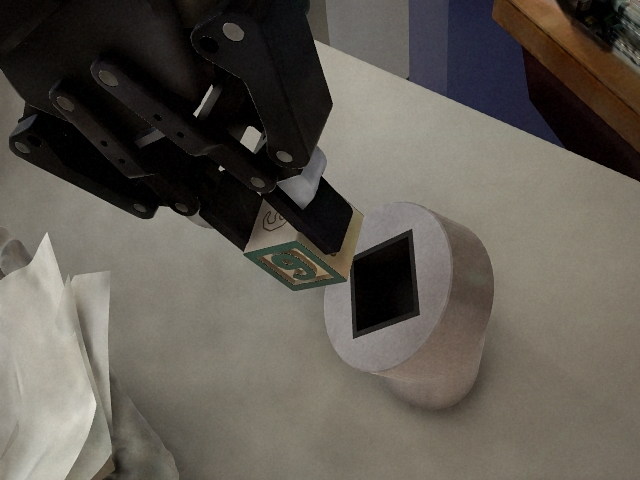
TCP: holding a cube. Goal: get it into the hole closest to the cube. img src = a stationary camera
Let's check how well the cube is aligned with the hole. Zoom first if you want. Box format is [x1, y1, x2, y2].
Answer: [230, 120, 460, 350]
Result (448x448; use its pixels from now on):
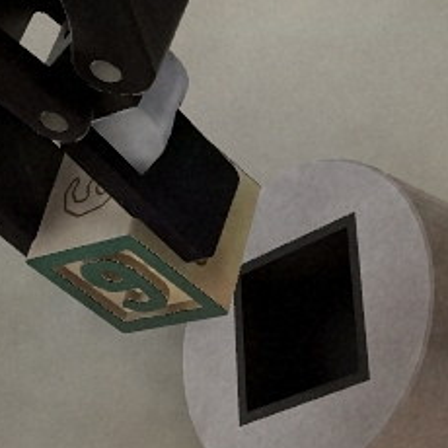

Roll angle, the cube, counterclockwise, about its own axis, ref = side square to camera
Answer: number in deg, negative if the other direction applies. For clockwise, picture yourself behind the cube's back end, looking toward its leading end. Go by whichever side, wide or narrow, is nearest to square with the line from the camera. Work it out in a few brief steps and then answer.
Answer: Across its leading end, its midline runs from (175, 325) to (209, 201)
Square to the camera, that would run from (147, 318) to (238, 205)
So it's rolled about 36° counterclockwise
Answer: 36

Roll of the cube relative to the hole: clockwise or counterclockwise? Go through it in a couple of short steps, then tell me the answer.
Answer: Across its leading end, its midline runs from (175, 325) to (209, 201)
Matched to the hole, that would run from (183, 322) to (202, 204)
So it's rolled about 8° clockwise
Answer: Clockwise

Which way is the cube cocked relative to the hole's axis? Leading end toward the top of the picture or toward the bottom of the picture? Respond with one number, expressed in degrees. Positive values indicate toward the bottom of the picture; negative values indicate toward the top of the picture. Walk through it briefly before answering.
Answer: Leading end at (193, 261)
30 mm back along its center line: (95, 184)
If it were straight, that would be at (79, 220)
The difference has a component of 39.8 px toward the top of the picture
At about 5.13 px/mm, that's 39.8 / 5.13 = 7.8 mm
Its back end leans asin(7.8 / 30) = 15° that way, so its leading end points toward the bottom of the picture
Answer: 15

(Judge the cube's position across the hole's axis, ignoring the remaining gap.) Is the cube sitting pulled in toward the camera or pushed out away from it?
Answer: Pushed out away from the camera, 1.0 mm.

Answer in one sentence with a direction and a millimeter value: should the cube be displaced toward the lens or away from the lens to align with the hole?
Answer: It should be displaced 1.0 mm toward the lens.

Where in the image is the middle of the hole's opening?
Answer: (296, 320)

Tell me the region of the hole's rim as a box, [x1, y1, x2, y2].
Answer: [240, 226, 359, 412]

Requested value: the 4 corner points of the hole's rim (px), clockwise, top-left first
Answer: (240, 275), (346, 226), (359, 371), (246, 412)

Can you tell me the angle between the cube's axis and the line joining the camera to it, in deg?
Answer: 54°

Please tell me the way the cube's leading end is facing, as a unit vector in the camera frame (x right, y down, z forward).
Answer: [0.64, 0.52, 0.57]

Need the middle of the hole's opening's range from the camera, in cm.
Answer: 31.2 cm

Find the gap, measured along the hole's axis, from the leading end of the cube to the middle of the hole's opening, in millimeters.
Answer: 32.3 mm

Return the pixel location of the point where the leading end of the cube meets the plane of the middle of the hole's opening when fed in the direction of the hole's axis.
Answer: (300, 300)
